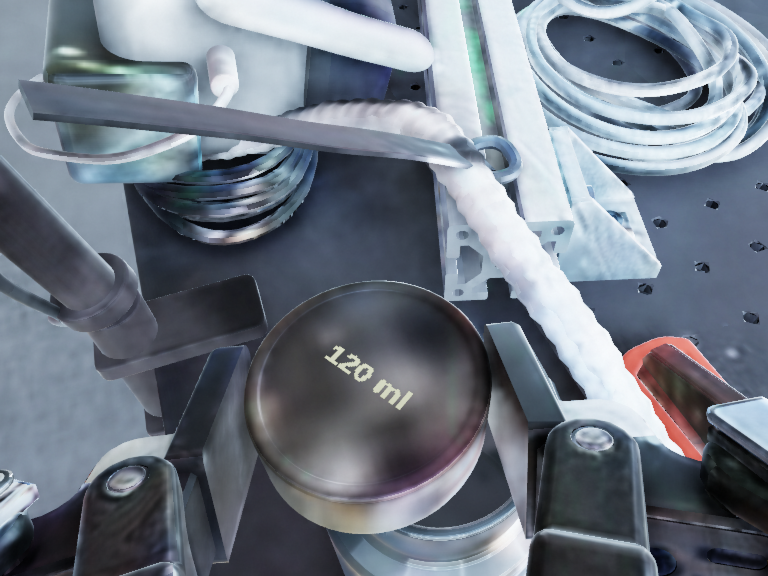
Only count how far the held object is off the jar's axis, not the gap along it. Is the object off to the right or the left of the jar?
It's off to the left.
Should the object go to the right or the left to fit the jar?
It should go to the right.
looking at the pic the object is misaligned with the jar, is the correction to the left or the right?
to the right
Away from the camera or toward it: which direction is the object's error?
Away from the camera.
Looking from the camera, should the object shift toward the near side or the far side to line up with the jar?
Near side
